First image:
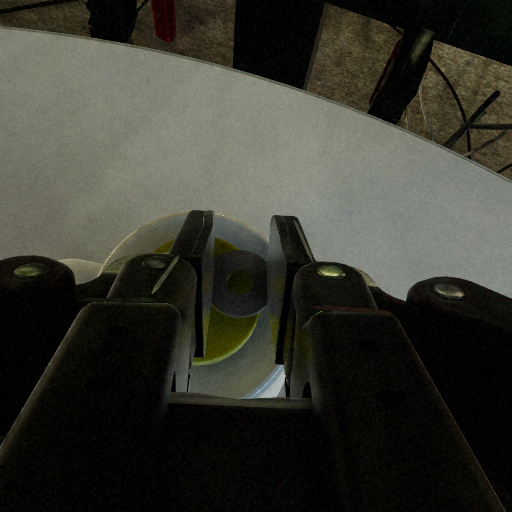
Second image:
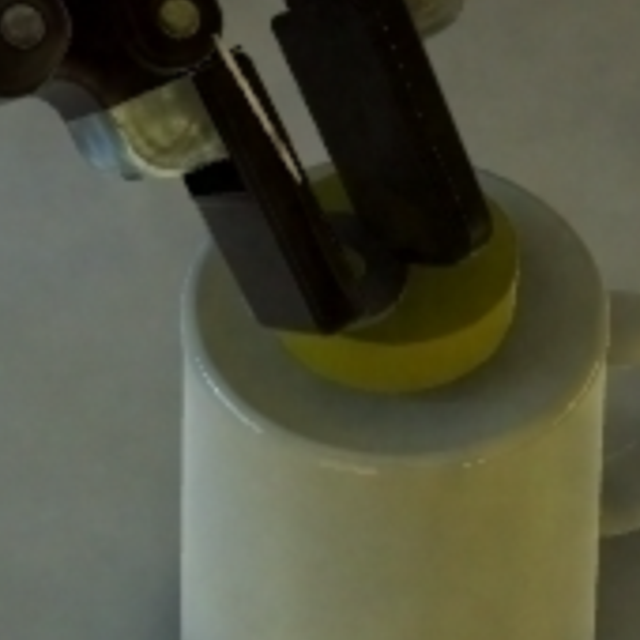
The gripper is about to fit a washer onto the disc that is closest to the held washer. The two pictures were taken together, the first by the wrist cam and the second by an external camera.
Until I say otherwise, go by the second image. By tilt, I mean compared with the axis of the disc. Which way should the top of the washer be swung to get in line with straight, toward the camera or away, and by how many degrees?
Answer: Away from the camera, 6°
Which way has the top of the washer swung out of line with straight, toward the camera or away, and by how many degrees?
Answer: Toward the camera, 6°
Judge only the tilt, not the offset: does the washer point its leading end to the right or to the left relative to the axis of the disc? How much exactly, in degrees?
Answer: Left, 5°
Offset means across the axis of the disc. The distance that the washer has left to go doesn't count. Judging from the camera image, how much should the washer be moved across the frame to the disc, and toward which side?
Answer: 7 mm toward the right
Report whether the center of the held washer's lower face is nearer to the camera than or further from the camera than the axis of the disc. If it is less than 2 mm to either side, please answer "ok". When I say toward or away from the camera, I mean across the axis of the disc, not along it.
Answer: Nearer
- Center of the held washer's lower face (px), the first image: [239, 284]
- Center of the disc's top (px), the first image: [196, 295]
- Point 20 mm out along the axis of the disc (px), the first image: [192, 275]
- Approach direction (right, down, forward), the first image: [-0.06, 0.31, 0.95]
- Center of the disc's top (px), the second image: [390, 247]
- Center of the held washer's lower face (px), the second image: [338, 274]
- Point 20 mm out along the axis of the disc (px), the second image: [393, 146]
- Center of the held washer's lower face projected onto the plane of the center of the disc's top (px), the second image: [338, 295]
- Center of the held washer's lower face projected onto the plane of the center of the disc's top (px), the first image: [238, 288]
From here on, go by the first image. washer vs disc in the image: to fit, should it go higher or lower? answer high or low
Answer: low
